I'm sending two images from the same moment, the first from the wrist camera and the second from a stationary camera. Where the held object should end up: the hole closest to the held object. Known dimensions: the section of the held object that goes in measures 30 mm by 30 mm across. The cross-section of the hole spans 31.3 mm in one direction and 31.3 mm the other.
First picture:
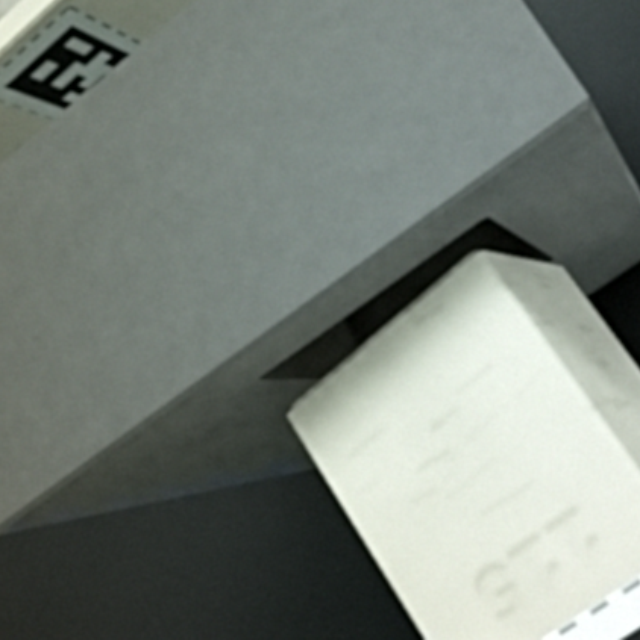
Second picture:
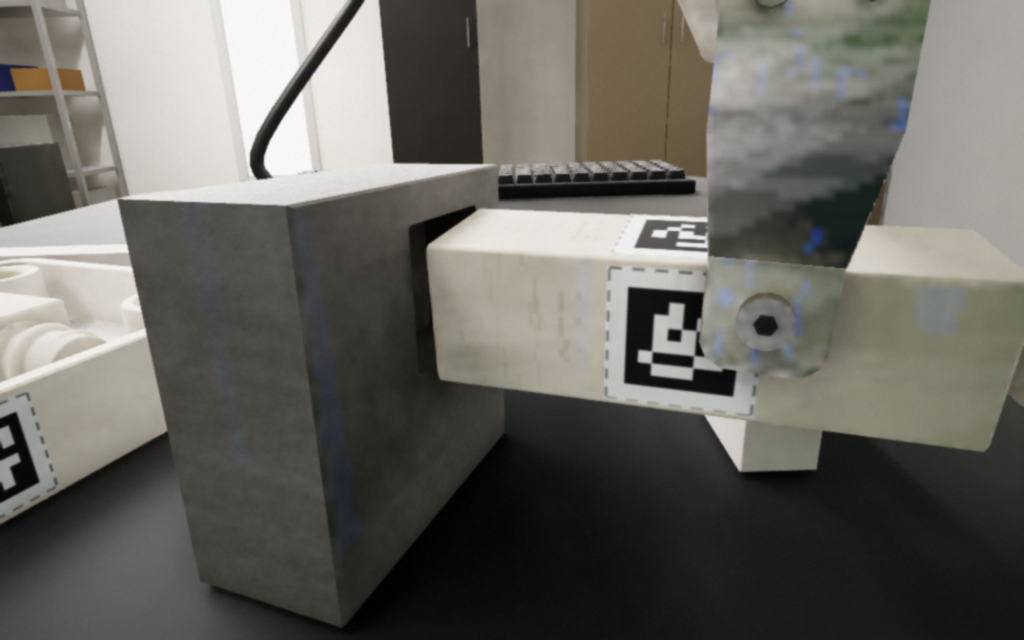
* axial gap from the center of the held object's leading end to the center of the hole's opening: 2 mm
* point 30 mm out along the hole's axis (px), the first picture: x=550, y=525
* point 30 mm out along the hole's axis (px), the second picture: x=578, y=295

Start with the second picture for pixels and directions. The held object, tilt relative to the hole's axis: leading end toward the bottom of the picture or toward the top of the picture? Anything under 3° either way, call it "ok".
ok

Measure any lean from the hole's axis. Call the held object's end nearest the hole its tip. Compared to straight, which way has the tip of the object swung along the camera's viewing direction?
Toward the camera

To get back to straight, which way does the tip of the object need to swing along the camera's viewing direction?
Away from the camera
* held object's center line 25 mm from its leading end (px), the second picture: x=568, y=299

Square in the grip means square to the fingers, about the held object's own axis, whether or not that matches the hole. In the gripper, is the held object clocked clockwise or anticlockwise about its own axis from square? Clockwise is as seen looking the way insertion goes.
anticlockwise

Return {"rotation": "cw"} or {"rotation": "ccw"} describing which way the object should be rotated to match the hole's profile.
{"rotation": "cw"}

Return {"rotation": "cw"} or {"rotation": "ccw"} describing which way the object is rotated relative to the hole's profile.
{"rotation": "ccw"}
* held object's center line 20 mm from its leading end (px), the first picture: x=526, y=463
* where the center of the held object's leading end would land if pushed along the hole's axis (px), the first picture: x=425, y=313
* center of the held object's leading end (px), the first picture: x=434, y=330
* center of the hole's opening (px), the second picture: x=449, y=284
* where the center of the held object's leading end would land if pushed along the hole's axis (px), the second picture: x=448, y=289
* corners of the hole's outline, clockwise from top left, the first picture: x=256, y=379, x=487, y=215, x=554, y=258, x=379, y=379
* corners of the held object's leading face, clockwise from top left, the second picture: x=423, y=245, x=478, y=207, x=485, y=323, x=437, y=381
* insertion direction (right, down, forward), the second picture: [-0.93, -0.10, 0.36]
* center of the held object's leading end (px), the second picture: x=458, y=290
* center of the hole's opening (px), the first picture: x=423, y=312
